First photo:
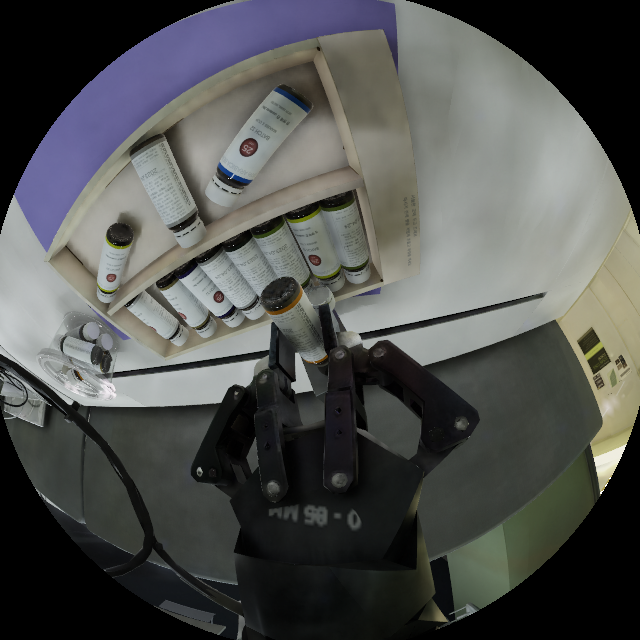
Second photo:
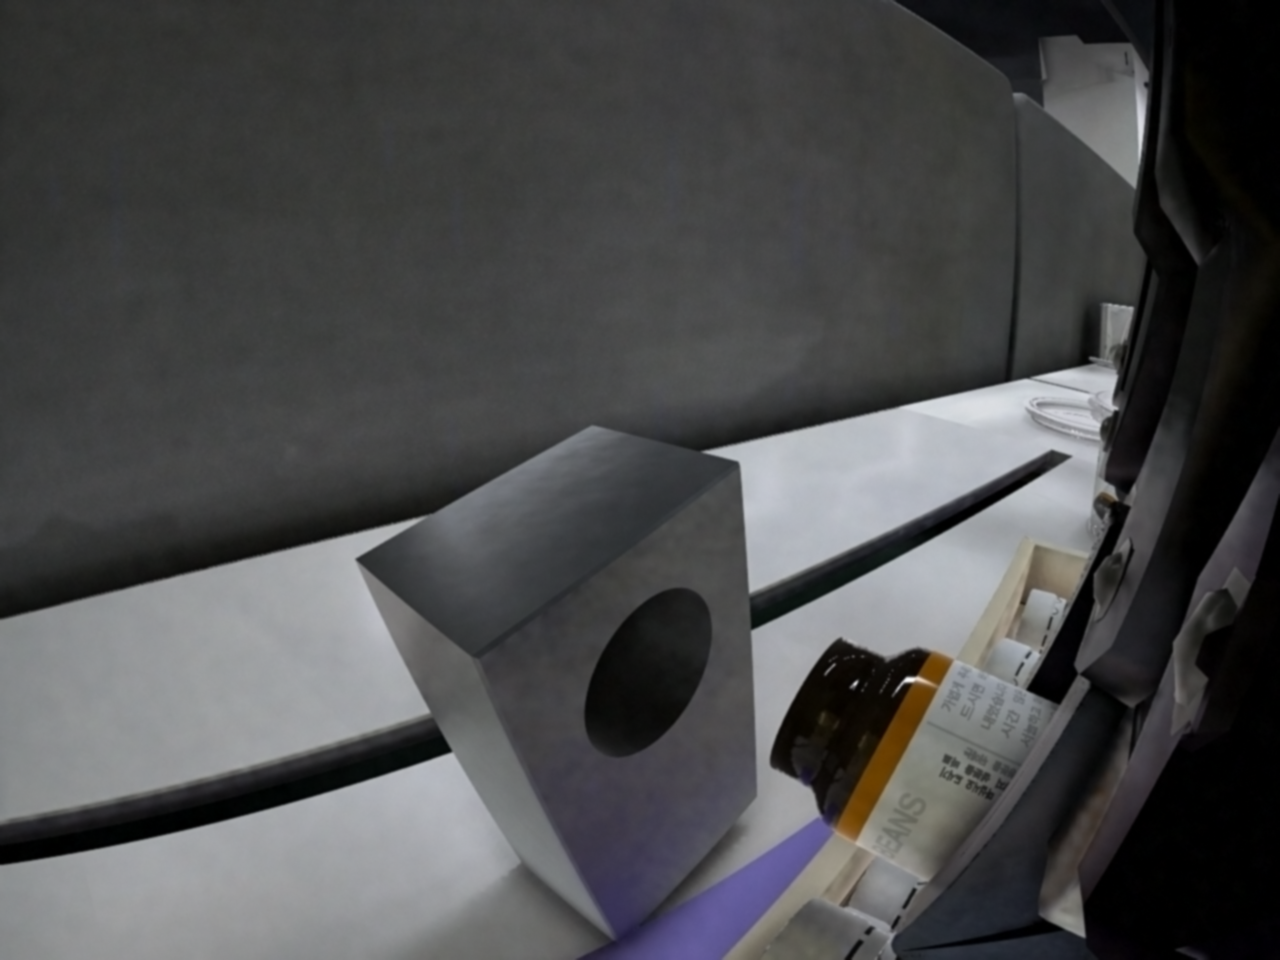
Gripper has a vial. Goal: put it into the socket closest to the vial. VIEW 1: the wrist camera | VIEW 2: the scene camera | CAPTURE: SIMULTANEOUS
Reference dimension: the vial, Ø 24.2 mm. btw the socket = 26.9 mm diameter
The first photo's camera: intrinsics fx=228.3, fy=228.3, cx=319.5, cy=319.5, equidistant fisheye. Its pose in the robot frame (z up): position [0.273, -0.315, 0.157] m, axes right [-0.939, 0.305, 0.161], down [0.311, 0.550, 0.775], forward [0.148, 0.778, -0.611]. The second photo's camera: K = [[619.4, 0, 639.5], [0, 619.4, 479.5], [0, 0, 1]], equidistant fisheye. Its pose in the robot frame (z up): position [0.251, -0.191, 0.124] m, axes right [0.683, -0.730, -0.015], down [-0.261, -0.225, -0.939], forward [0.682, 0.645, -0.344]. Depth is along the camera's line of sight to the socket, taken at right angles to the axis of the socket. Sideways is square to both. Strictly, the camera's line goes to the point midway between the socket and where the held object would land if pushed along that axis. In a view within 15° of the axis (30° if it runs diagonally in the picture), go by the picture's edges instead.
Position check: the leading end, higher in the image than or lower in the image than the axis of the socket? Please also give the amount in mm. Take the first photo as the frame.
6 mm lower
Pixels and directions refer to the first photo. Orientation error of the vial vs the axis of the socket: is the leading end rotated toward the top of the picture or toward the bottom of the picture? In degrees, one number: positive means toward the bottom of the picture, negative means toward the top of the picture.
6
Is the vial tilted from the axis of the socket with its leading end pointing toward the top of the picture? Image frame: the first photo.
no
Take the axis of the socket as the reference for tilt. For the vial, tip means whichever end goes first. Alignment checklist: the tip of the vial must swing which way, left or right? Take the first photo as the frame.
left
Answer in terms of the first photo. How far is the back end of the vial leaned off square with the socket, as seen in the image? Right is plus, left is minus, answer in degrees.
-3°
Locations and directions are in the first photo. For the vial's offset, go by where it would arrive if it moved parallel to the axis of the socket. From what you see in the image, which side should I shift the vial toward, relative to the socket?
The right
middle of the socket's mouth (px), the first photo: (331, 361)
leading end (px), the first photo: (322, 356)
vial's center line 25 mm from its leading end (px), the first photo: (309, 337)
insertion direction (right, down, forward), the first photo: [0.30, 0.55, 0.78]
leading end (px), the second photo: (811, 703)
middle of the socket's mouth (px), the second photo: (654, 675)
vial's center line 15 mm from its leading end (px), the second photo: (919, 758)
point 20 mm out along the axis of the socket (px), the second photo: (772, 736)
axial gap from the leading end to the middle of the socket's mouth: 23 mm
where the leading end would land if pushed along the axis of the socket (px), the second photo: (666, 636)
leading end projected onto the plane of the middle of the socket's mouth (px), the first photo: (330, 367)
